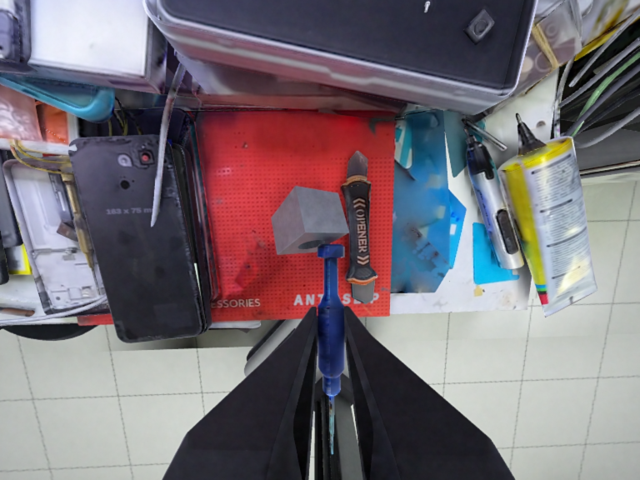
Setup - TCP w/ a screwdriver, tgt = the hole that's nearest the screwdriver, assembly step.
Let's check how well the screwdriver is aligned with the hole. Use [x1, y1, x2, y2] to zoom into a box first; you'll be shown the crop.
[280, 210, 430, 360]
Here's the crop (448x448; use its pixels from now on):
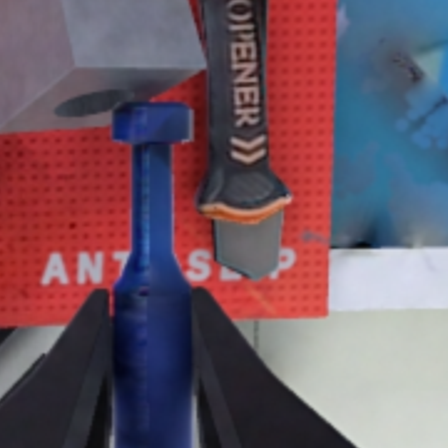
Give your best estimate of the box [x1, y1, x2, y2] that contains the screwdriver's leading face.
[111, 100, 191, 106]
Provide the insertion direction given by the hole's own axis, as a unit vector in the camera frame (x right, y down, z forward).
[-0.22, -0.93, 0.28]
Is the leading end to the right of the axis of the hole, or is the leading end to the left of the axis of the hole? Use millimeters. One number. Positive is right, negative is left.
+11.7
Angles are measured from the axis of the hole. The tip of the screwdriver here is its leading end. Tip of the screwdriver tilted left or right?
Right
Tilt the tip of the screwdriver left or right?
Left
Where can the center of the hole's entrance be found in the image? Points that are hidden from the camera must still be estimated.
(93, 104)
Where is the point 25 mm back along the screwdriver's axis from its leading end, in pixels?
(152, 227)
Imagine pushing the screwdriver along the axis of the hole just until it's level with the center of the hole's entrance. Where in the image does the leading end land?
(147, 89)
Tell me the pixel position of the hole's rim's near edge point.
(89, 93)
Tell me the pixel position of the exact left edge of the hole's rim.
(53, 113)
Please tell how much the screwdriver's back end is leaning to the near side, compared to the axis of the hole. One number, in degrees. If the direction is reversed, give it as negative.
-11
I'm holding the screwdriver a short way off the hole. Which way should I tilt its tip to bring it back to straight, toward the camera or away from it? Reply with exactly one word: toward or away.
away
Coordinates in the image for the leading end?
(151, 103)
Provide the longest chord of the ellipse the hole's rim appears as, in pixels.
82
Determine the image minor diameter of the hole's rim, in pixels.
22
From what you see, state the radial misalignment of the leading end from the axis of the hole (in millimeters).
11.8
